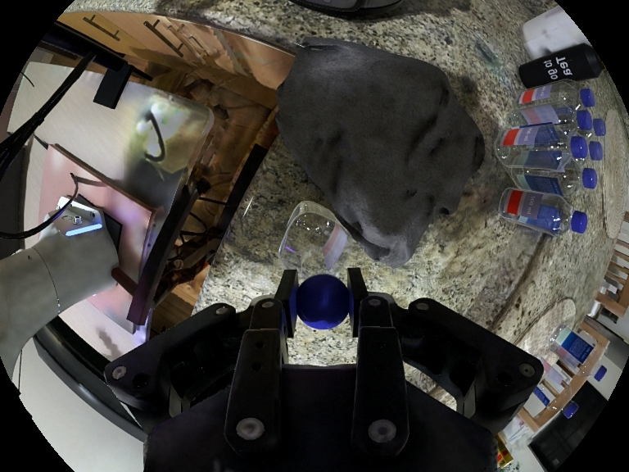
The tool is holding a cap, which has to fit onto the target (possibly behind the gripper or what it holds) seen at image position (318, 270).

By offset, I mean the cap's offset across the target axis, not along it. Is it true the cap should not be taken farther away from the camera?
Yes
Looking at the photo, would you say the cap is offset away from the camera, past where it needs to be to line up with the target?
Yes
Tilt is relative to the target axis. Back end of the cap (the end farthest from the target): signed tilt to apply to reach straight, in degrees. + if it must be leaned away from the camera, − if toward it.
22.8°
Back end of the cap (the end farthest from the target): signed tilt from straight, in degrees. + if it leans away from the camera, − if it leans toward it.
-22.8°
